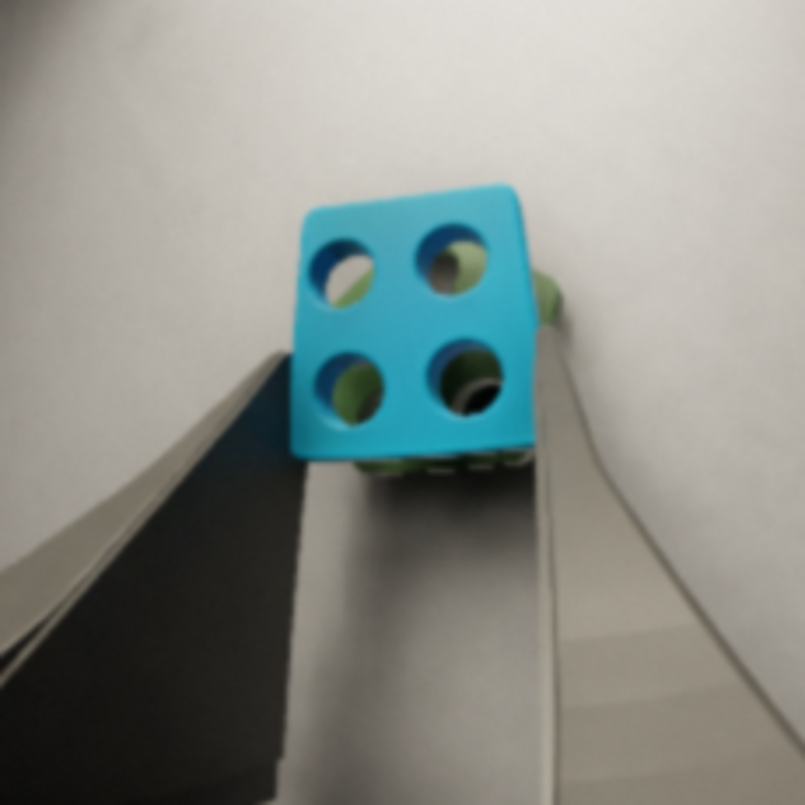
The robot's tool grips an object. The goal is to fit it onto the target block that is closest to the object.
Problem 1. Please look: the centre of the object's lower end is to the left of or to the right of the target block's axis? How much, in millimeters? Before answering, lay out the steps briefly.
Leading end at (419, 330), target block at (430, 351)
Gap along the axis ≈ 11.1 mm
Pushed straight on, it lands at (439, 342)
Its miss has a component of 8.1 px to the right
Scale that way ≈ 5.09 px/mm
Offset = 8.1 / 5.09 = 1.6 mm
So: right, 1.6 mm

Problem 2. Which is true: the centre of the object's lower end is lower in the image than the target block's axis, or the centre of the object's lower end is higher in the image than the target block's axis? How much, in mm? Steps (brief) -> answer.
Leading end at (419, 330), target block at (430, 351)
Gap along the axis ≈ 11.1 mm
Pushed straight on, it lands at (439, 342)
Its miss has a component of 8.8 px toward the top of the picture
Scale that way ≈ 5.15 px/mm
Offset = 8.8 / 5.15 = 1.7 mm
So: higher, 1.7 mm

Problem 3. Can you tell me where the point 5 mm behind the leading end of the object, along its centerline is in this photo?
(411, 324)

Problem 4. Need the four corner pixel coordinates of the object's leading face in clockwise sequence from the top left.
(306, 227), (527, 194), (557, 446), (308, 463)

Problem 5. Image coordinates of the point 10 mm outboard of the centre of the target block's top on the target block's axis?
(412, 341)

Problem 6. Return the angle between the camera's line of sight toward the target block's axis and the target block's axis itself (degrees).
21°

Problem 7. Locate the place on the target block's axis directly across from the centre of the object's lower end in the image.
(410, 340)
